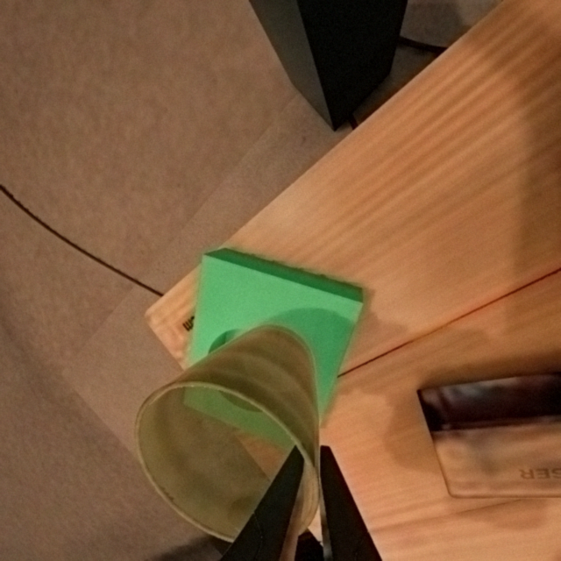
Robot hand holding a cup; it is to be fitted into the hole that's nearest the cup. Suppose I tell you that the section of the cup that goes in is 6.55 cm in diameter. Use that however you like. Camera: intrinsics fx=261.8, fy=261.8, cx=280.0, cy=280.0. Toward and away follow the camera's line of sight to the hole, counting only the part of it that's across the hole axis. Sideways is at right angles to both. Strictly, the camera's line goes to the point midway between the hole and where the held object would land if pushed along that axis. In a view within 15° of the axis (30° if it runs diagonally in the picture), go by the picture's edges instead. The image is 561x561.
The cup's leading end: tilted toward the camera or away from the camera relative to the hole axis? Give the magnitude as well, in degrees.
0°
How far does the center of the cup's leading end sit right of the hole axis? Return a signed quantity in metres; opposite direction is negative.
0.012
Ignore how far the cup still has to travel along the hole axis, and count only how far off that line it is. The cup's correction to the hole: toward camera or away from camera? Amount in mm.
Away from camera, 26 mm.
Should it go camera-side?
No.
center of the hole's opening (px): (249, 371)
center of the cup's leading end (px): (276, 358)
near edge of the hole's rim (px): (269, 336)
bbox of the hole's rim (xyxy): [207, 328, 295, 412]
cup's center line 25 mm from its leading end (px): (264, 381)
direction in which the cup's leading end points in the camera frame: [0.27, -0.26, 0.93]
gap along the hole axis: 0.005 m
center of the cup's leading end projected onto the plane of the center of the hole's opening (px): (278, 355)
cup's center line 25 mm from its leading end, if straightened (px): (264, 381)
